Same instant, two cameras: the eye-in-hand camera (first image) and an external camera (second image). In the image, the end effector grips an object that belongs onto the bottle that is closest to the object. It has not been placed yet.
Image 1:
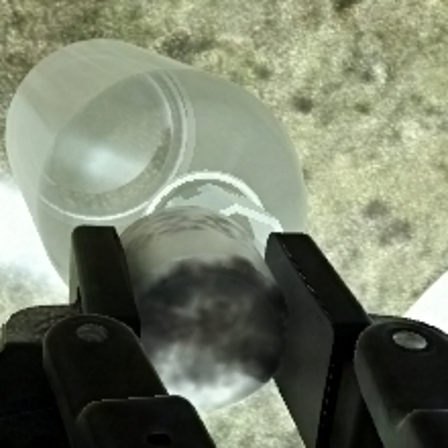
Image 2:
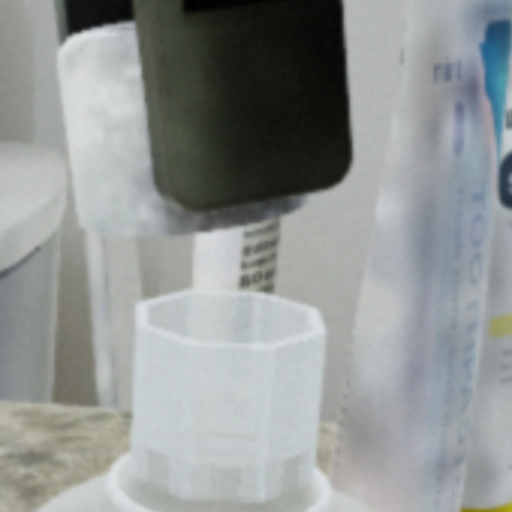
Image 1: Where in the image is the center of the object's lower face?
(181, 280)
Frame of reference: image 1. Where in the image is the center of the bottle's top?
(233, 264)
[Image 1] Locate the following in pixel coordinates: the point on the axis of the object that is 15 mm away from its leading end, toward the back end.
(196, 319)
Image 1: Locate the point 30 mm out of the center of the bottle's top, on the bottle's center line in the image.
(289, 316)
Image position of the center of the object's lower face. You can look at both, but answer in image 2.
(194, 207)
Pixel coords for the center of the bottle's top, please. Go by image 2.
(228, 315)
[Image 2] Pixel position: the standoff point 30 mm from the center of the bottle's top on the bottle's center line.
(247, 53)
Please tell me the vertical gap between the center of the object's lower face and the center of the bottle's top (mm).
10.1
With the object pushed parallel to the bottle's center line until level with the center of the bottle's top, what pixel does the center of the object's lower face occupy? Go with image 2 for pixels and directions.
(189, 287)
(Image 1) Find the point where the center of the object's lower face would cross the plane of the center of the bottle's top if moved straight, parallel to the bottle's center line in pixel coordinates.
(168, 264)
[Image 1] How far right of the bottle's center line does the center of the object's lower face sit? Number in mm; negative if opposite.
-12.5
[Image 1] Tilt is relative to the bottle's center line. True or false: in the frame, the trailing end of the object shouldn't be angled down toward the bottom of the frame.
True
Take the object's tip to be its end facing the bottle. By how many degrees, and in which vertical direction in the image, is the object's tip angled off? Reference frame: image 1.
8° up
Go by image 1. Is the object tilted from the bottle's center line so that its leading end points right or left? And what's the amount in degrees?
4° right
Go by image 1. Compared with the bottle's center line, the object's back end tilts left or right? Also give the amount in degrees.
4° left
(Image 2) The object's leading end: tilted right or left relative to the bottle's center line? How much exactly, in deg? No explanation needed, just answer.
9° right
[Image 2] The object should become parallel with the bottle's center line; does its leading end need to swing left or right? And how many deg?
9° left
